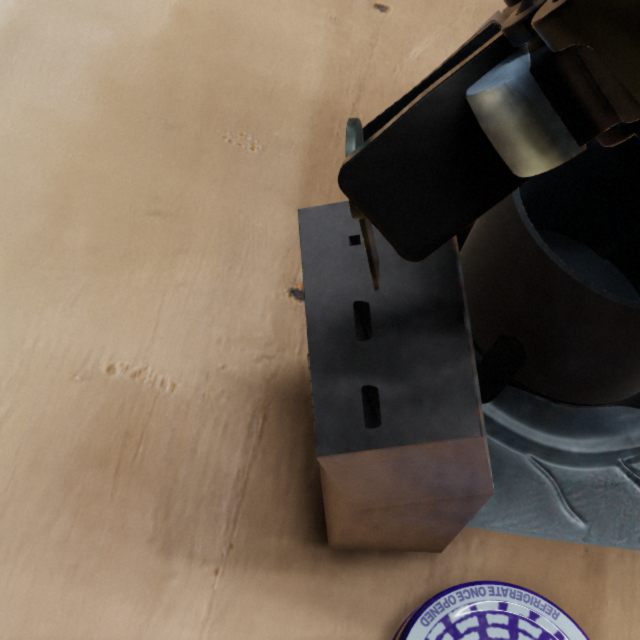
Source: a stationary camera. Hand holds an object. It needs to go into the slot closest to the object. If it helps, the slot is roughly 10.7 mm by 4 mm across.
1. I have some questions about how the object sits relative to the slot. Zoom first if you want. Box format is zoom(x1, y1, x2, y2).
zoom(300, 190, 490, 380)
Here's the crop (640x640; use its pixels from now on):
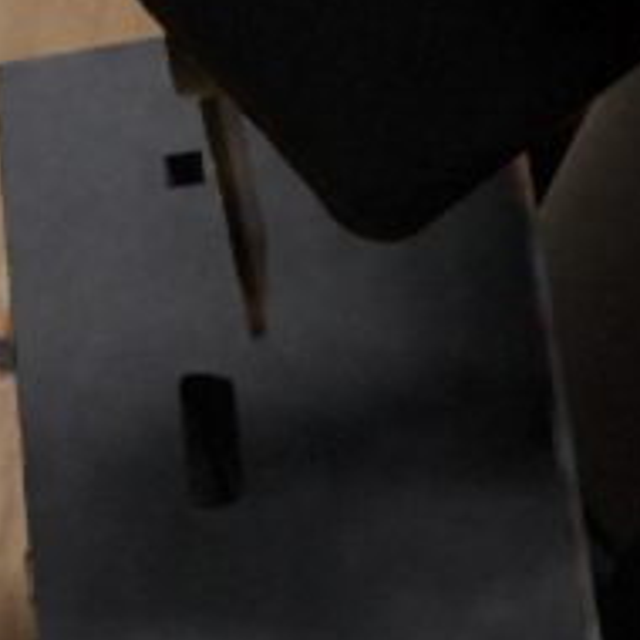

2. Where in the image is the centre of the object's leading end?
(259, 290)

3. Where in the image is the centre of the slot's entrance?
(211, 439)

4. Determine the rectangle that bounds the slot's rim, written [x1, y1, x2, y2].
[178, 373, 244, 509]

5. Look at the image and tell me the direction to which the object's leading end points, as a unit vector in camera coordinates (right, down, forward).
[0.13, 0.40, 0.91]

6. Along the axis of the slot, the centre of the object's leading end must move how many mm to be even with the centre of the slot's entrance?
19.9 mm

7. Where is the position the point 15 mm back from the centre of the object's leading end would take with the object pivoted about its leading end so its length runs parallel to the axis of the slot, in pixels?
(223, 187)

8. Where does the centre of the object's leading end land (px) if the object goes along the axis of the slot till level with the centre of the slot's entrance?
(301, 411)

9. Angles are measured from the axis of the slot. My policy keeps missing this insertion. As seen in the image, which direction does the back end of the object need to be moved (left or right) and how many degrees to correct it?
Left, 4 degrees

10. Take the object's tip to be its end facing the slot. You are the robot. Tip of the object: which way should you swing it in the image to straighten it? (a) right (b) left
a

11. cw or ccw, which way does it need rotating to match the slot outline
ccw

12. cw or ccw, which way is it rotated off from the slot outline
cw
